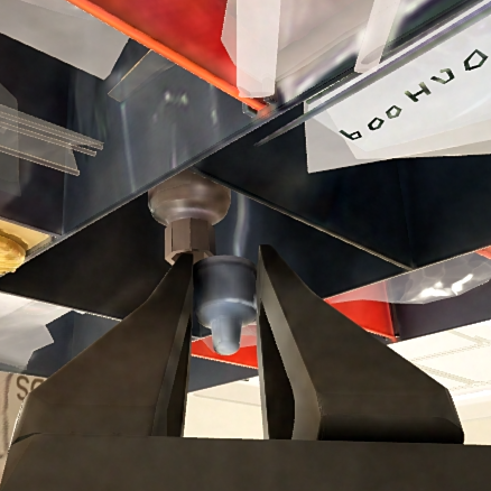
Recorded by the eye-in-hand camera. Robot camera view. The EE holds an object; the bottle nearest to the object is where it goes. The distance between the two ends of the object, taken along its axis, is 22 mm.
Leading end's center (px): [223, 271]
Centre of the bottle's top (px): [190, 258]
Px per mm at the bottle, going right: 4.0
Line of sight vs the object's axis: 60°
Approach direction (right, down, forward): [-0.03, -0.93, 0.37]
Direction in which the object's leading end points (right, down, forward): [-0.01, -0.86, 0.50]
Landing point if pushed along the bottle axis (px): [223, 259]

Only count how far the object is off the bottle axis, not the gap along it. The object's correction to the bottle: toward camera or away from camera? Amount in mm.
Toward camera, 1 mm.

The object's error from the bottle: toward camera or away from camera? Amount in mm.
Away from camera, 1 mm.

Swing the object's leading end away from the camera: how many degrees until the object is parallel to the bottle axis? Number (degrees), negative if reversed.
-8
